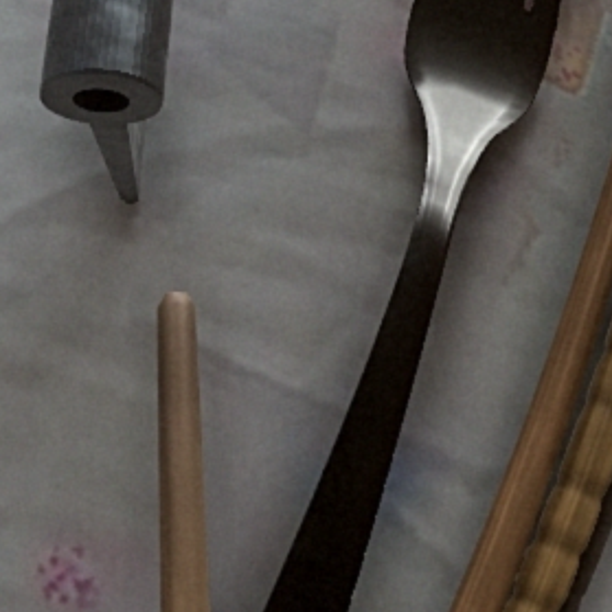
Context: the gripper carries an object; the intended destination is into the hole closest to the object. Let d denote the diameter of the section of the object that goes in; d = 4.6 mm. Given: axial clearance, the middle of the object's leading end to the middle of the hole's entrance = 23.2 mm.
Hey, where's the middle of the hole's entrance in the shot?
(101, 100)
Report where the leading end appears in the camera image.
(175, 294)
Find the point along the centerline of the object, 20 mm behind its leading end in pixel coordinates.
(181, 487)
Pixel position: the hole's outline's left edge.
(71, 99)
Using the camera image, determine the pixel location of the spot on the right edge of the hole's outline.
(130, 102)
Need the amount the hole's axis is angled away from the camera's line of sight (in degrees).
64.2
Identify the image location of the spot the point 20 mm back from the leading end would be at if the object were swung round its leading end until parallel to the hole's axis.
(161, 486)
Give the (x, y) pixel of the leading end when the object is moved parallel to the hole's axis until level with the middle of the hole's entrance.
(191, 94)
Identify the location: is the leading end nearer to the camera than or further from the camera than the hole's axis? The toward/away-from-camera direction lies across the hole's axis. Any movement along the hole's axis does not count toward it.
Nearer
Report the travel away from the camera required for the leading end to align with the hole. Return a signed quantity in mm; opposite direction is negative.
3.4
